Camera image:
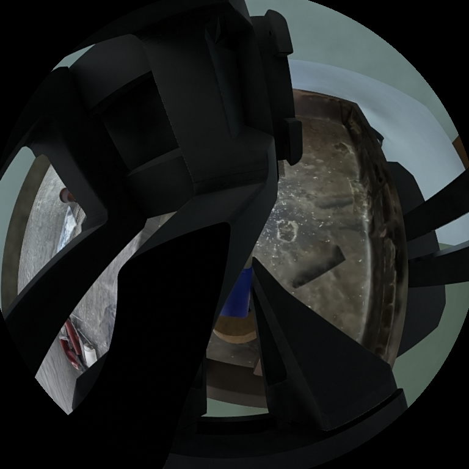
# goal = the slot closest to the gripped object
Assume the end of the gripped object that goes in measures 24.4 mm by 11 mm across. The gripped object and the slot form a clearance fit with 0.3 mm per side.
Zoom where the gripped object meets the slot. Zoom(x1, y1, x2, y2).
zoom(180, 270, 280, 370)
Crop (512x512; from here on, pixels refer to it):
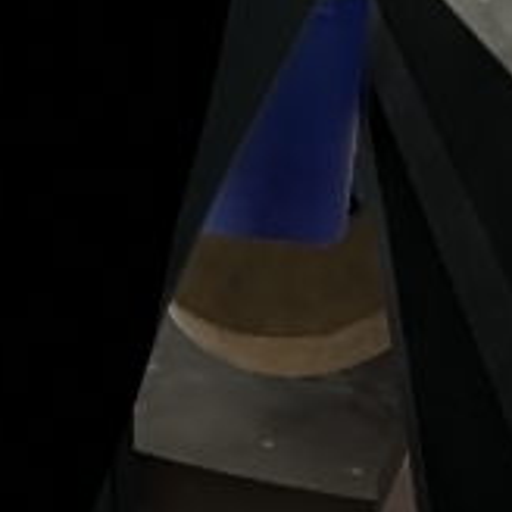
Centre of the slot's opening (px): (288, 191)
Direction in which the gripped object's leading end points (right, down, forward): [0.01, 0.75, 0.67]
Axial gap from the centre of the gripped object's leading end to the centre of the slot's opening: 20 mm
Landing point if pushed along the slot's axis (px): (278, 268)
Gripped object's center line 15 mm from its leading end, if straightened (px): (247, 156)
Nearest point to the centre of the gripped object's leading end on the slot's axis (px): (275, 127)

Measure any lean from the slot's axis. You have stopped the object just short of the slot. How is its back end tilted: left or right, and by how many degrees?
Right, 4°

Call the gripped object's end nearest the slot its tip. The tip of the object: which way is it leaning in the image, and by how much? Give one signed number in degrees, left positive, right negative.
4°

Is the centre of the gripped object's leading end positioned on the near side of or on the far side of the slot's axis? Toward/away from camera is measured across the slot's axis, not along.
Near side

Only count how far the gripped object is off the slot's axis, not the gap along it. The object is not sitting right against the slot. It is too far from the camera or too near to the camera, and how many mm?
Too near to the camera, by 14 mm.

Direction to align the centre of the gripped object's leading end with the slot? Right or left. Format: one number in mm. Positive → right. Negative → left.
+5

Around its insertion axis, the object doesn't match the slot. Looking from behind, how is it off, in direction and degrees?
Clockwise by 8°

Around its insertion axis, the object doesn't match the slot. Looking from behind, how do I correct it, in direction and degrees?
Counter-clockwise by 8°

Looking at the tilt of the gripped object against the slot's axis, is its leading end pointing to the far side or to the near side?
Far side
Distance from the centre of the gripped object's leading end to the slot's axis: 15 mm
